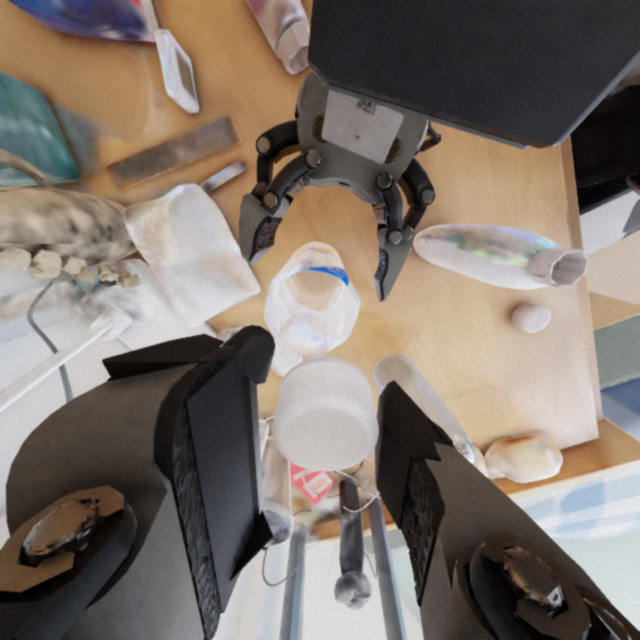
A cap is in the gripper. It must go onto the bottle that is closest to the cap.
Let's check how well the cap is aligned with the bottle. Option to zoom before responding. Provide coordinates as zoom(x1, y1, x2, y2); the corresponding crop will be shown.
zoom(210, 290, 410, 490)
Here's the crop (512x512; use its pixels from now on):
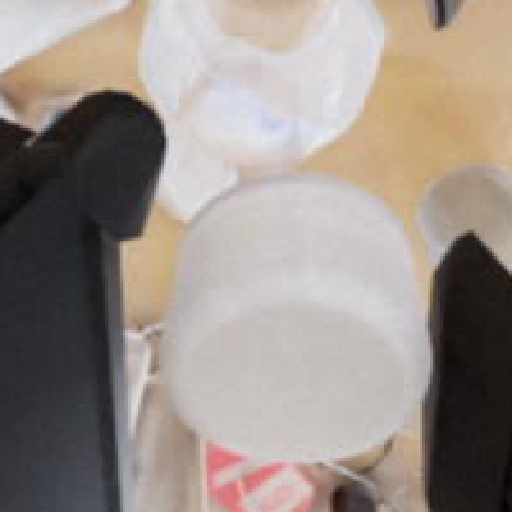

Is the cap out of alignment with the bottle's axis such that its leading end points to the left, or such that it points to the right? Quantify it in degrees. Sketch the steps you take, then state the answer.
Leading end at [294, 265]
10 mm back along its center line: [294, 328]
If it were straight, that would be at [295, 323]
The difference has a component of 0.6 px to the left
At about 8.77 px/mm, that's 0.6 / 8.77 = 0.1 mm
Its rear end leans asin(0.1 / 10) = 1° that way, so its leading end points to the right
=> Right, 1 deg

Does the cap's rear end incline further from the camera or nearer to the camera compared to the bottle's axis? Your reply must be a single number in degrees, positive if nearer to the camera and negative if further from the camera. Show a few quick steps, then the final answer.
Leading end at [294, 265]
10 mm back along its center line: [294, 328]
If it were straight, that would be at [295, 323]
The difference has a component of 5.1 px further from the camera
At about 6.83 px/mm, that's 5.1 / 6.83 = 0.7 mm
Its rear end leans asin(0.7 / 10) = 4° that way, so its leading end points nearer to the camera
=> -4
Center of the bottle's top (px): [238, 140]
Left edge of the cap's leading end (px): [178, 258]
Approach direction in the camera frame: [0.01, -0.37, 0.93]
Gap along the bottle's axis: 34.5 mm
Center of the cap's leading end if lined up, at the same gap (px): [219, 266]
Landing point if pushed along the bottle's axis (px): [291, 140]
